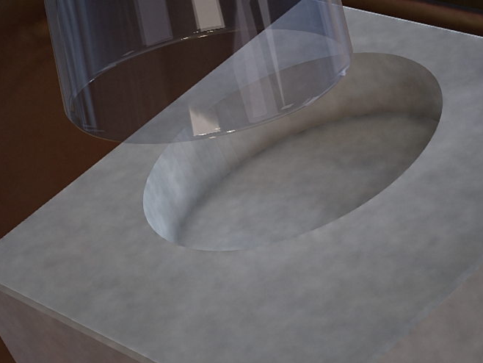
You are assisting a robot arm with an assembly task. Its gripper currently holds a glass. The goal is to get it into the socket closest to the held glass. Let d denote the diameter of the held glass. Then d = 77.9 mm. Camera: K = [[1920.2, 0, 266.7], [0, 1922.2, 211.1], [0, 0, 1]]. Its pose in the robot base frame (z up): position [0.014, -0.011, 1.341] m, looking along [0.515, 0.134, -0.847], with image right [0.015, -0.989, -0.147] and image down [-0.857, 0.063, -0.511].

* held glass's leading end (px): (209, 83)
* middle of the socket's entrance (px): (290, 146)
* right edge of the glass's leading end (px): (350, 50)
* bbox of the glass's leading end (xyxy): [66, 28, 352, 145]
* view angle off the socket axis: 60°
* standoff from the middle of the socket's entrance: 11.2 mm
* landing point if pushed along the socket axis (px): (225, 116)
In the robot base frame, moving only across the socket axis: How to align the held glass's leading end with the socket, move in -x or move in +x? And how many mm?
-x, 20.4 mm
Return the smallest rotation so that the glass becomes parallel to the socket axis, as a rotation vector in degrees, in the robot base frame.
[-9, -9, 6]
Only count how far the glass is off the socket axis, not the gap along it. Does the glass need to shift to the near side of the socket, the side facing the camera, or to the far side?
near
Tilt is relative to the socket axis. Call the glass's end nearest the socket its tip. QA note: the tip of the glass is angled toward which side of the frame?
Left
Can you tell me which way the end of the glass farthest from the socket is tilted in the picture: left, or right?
Right
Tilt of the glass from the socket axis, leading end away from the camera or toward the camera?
toward
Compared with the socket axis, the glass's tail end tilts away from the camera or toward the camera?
away
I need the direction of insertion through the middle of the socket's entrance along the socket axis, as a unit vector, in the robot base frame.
[-0.39, -0.25, -0.89]
